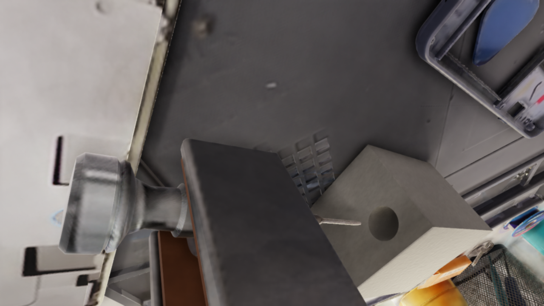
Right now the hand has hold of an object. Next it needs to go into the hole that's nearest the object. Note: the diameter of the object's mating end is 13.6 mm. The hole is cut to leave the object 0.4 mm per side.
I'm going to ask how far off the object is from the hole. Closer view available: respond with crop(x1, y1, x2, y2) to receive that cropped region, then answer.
crop(280, 166, 420, 306)
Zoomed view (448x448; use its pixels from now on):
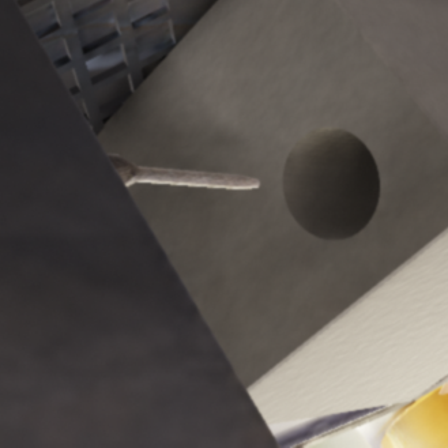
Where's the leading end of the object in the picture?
(258, 183)
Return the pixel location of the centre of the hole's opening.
(329, 183)
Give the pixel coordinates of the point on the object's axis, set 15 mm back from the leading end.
(159, 175)
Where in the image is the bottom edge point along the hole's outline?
(329, 240)
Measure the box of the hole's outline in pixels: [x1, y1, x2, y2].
[282, 127, 380, 240]
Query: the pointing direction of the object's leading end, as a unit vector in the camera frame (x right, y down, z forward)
[0.84, 0.17, 0.51]
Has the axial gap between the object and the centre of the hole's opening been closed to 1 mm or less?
no
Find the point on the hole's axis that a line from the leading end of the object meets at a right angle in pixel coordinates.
(225, 176)
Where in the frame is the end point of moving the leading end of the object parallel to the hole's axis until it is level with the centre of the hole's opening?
(362, 189)
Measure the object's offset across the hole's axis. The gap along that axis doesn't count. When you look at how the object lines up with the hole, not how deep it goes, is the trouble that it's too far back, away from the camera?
No
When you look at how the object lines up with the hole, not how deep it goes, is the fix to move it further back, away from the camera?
Yes
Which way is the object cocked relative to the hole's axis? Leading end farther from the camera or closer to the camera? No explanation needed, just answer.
closer
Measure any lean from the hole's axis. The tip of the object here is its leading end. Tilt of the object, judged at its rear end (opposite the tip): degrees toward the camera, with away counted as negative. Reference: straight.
-7°
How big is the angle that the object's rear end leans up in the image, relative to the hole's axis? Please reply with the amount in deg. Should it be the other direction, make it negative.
+1
